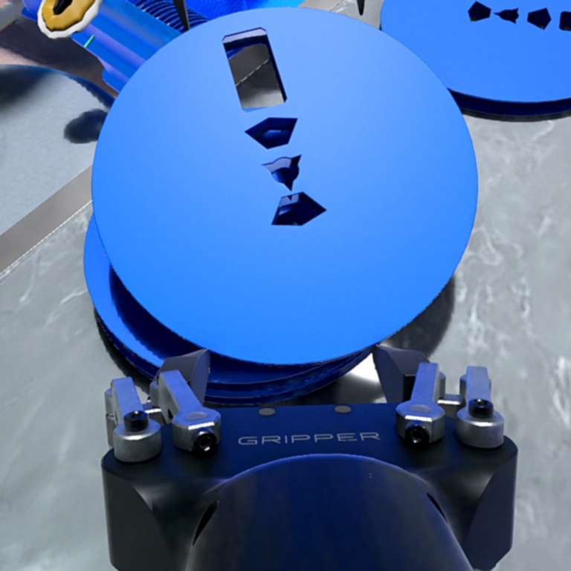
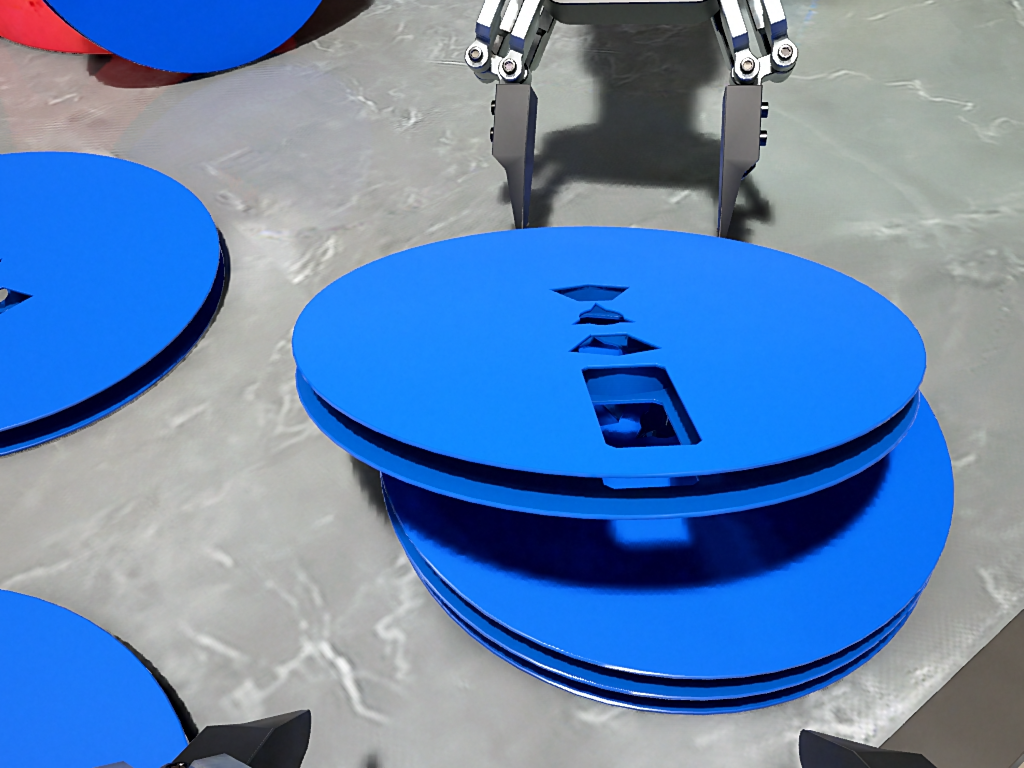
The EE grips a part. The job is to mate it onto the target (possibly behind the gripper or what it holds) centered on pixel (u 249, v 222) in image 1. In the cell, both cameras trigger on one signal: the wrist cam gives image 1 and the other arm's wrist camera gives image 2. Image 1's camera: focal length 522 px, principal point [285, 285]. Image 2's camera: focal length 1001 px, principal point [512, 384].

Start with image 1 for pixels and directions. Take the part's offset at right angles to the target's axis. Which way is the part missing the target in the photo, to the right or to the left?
It's missing it to the right.

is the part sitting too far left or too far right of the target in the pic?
too far right

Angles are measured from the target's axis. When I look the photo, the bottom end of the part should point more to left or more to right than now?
right

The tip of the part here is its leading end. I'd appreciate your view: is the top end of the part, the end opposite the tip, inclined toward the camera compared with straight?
Yes

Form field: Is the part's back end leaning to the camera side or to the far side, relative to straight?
The back end leans 18.0° to the camera side.
